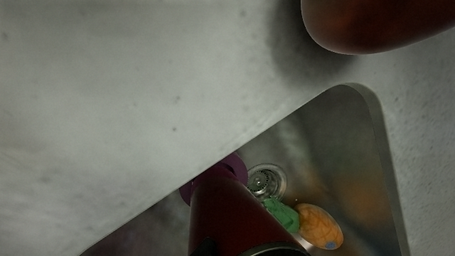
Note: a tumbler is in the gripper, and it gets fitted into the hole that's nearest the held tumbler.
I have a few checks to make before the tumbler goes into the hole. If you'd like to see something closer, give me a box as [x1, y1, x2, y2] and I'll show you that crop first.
[120, 86, 290, 256]
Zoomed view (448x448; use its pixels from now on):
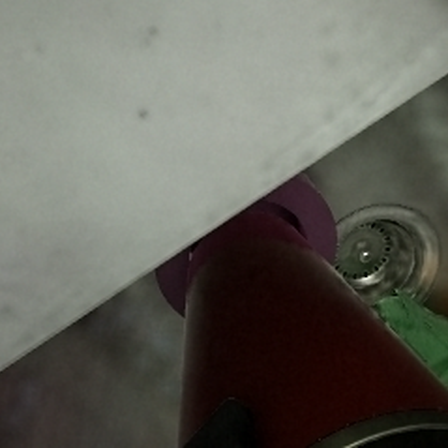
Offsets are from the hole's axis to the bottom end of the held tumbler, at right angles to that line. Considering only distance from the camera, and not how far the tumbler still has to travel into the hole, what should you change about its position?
Move it farther from the camera
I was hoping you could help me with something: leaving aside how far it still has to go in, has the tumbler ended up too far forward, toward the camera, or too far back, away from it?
forward
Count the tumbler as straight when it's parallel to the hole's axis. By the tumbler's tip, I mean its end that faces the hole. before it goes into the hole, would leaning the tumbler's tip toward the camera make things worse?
no
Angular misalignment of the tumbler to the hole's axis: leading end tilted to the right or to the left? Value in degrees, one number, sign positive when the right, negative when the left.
-4.4
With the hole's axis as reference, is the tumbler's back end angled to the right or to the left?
Right
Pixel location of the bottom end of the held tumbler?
(249, 269)
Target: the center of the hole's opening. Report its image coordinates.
(250, 255)
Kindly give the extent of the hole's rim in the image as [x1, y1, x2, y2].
[189, 200, 307, 306]
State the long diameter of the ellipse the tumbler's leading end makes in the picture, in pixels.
124 px
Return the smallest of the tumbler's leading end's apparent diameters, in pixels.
106 px
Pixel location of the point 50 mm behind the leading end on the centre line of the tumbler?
(271, 327)
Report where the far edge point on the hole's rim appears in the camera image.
(261, 303)
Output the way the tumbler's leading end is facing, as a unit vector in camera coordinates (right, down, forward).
[-0.28, -0.12, 0.95]
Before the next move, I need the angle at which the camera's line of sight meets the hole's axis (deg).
35.1°
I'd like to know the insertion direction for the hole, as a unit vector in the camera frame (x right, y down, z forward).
[-0.22, -0.23, 0.95]
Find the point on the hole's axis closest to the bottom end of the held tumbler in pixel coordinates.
(255, 272)
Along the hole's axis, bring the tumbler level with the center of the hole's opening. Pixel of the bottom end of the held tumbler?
(245, 251)
